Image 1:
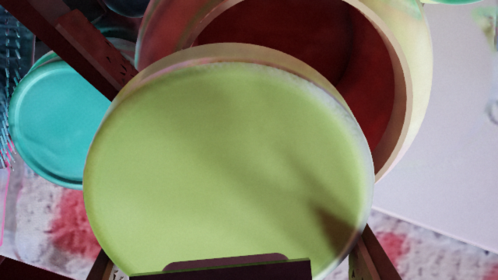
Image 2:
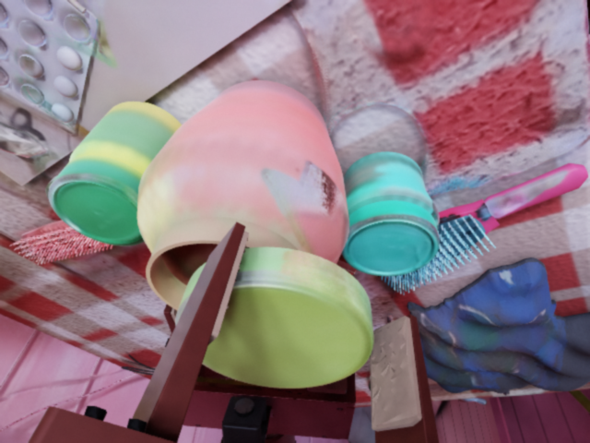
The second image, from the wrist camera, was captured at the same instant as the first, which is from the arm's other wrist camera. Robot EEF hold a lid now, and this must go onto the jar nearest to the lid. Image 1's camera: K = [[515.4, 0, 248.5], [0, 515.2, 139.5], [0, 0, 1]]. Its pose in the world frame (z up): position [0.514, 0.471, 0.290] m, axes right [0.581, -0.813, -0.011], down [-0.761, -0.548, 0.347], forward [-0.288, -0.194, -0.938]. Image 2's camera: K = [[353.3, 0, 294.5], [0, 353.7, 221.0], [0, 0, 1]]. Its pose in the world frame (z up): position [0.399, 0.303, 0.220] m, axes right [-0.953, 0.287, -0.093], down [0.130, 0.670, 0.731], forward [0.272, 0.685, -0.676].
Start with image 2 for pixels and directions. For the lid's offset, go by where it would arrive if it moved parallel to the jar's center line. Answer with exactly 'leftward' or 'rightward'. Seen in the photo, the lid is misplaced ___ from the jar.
rightward
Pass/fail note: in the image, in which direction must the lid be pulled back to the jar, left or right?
Left
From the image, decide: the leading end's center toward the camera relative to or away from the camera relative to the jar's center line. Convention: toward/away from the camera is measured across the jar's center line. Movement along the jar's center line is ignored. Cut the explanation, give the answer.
Toward
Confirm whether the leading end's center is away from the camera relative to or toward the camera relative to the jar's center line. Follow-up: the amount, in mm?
Toward, 7.5 mm
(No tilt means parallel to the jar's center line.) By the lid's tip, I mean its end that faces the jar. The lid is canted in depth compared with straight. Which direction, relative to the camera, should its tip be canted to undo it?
Toward the camera
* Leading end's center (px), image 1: (229, 173)
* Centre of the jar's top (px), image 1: (290, 109)
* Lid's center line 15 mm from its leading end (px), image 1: (230, 199)
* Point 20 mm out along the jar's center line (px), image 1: (294, 130)
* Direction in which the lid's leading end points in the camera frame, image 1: [-0.05, -0.44, 0.90]
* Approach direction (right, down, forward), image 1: [0.01, -0.35, 0.94]
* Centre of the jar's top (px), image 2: (227, 292)
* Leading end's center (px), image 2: (277, 312)
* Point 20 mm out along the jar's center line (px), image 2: (217, 330)
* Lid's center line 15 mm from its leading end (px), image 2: (273, 342)
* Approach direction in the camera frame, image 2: [0.09, -0.73, 0.68]
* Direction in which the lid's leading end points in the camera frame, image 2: [0.08, -0.65, 0.76]
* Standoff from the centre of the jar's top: 10.0 mm
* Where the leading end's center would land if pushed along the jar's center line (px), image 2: (280, 293)
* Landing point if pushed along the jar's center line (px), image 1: (231, 161)
